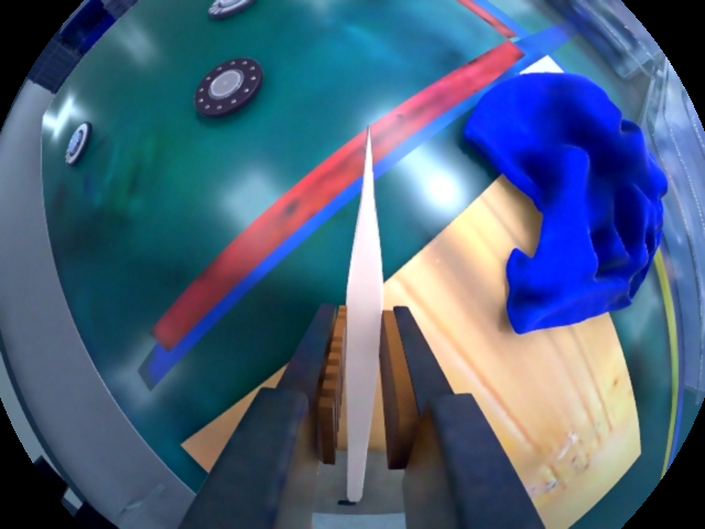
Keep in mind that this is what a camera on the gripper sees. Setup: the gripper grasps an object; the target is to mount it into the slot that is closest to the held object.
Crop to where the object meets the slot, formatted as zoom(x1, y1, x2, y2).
zoom(280, 409, 400, 529)
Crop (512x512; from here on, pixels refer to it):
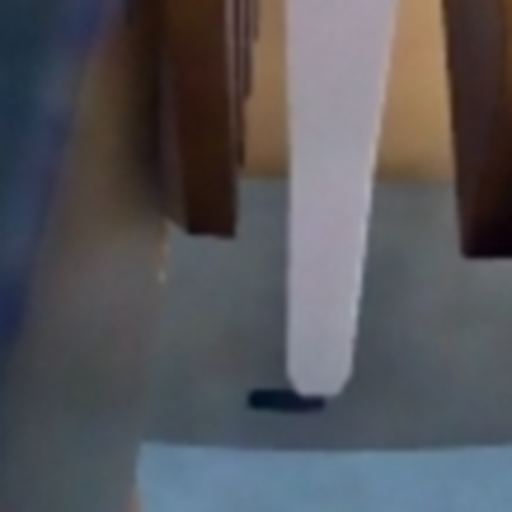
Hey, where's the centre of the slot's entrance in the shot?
[285, 400]
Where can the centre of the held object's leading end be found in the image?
[317, 388]
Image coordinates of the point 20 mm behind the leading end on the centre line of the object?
[327, 245]
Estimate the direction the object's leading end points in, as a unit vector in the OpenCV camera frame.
[-0.04, 1.00, -0.02]
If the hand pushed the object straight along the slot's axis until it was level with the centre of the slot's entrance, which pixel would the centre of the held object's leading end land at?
[316, 399]
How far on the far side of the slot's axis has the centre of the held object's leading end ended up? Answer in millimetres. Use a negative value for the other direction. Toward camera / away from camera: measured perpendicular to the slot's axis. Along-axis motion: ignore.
+0.4
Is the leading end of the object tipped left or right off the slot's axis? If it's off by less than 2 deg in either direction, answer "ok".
ok
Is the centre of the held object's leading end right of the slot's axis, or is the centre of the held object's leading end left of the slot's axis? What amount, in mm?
2.8 mm right
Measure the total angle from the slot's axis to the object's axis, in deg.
1
